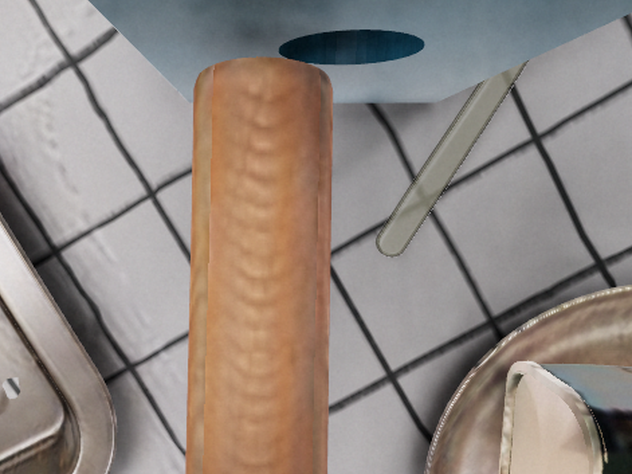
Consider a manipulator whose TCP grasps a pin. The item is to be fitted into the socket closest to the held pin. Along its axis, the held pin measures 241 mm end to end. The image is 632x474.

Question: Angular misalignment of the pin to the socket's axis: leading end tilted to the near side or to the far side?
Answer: Far side

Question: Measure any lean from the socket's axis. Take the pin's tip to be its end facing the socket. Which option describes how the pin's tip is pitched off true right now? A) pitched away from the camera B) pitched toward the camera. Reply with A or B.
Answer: A

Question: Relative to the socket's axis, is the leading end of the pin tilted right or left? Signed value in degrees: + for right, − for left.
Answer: -0.4

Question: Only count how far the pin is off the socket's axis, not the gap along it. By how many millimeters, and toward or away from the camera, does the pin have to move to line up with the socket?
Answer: 3.4 mm away from the camera.

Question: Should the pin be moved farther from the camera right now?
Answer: Yes

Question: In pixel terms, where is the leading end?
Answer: (262, 79)

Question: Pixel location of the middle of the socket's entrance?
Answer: (350, 49)

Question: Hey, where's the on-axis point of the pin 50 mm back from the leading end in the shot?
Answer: (257, 348)

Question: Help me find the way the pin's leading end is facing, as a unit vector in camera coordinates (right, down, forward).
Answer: [0.02, -1.00, -0.01]

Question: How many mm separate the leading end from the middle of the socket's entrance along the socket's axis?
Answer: 5.7 mm

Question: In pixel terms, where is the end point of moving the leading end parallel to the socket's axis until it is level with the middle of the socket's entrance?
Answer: (263, 47)

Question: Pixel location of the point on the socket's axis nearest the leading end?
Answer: (348, 81)
